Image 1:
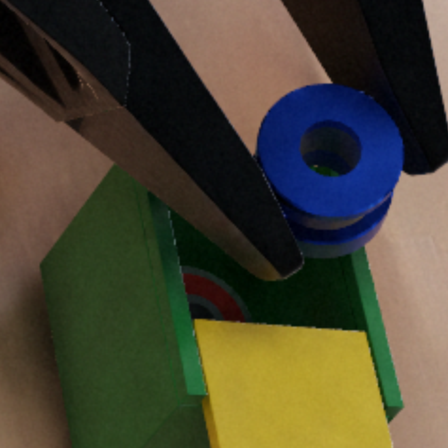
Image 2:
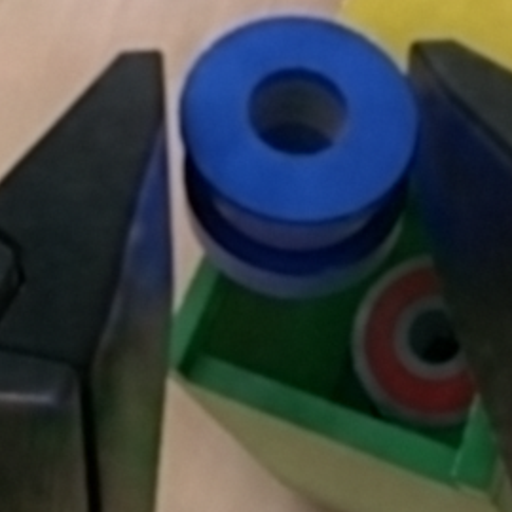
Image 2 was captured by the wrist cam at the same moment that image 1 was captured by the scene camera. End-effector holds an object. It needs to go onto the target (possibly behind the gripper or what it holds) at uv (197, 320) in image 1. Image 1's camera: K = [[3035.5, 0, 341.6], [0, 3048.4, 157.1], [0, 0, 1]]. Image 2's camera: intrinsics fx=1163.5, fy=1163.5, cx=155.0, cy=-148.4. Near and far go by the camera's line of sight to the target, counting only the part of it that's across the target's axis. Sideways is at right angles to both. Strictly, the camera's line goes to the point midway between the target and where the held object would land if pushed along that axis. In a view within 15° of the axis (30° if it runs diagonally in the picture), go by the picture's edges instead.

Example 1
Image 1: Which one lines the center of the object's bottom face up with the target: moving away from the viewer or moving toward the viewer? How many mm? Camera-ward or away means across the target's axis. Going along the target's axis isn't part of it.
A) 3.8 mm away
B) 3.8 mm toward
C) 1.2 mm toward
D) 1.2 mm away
B
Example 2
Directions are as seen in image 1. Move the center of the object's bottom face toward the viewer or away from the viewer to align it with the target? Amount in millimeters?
3.8 mm toward
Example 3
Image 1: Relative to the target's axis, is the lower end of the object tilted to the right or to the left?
right
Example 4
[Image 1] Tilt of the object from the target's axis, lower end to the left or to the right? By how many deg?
11° right
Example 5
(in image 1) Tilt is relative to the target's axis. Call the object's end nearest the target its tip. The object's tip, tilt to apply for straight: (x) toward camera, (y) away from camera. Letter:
x
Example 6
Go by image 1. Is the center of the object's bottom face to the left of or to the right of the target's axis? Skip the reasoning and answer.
right
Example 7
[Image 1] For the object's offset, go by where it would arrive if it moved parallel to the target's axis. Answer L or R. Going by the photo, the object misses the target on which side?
R
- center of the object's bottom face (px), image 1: [318, 193]
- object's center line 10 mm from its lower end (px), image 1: [327, 161]
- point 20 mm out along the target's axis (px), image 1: [258, 248]
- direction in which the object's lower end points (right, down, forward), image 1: [-0.13, 0.44, 0.89]
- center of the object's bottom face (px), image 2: [292, 192]
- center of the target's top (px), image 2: [435, 336]
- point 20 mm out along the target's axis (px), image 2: [376, 248]
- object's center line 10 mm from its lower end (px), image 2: [295, 135]
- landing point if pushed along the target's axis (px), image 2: [398, 340]
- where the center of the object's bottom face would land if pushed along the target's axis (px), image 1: [218, 312]
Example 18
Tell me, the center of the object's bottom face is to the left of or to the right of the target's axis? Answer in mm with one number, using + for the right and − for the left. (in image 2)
-4.1
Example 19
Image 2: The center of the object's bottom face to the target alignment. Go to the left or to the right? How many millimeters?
4.1 mm right
